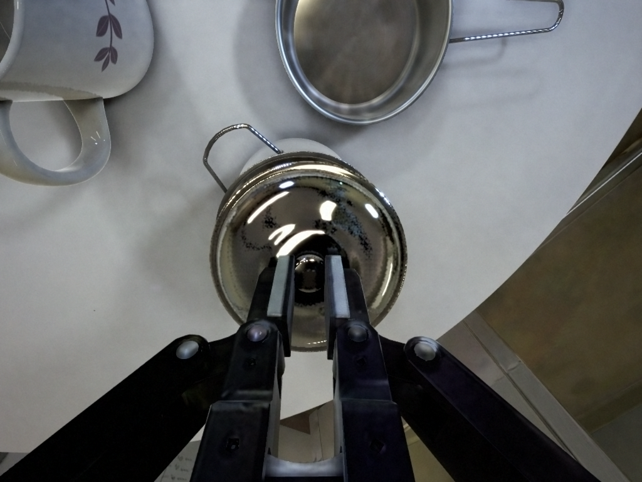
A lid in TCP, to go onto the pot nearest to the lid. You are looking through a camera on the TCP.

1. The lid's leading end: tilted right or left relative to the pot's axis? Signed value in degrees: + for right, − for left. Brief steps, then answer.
Leading end at (309, 263)
10 mm back along its center line: (309, 269)
If it were straight, that would be at (311, 275)
The difference has a component of 1.3 px left
At about 2.21 px/mm, that's 1.3 / 2.21 = 0.6 mm
Its rear end leans asin(0.6 / 10) = 3° that way, so its leading end points right
Answer: 3
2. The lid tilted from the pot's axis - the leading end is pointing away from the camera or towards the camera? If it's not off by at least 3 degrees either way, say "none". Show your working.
If it were straight, the lid would be seen about 33° from end-on
It's seen about 16° from end-on
Its rear end leans 33 - 16 = 17° towards the camera, so its leading end points away from the camera
Answer: away
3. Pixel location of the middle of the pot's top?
(303, 237)
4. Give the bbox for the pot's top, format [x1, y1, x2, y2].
[215, 150, 384, 303]
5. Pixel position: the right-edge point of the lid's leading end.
(406, 247)
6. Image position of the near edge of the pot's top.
(288, 151)
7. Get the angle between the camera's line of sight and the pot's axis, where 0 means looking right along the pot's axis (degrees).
27 degrees
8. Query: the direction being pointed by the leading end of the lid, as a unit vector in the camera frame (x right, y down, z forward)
[-0.03, -0.21, 0.98]
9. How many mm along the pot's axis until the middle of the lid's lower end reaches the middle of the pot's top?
26.7 mm
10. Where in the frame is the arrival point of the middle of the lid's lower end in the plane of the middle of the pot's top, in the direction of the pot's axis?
(305, 238)
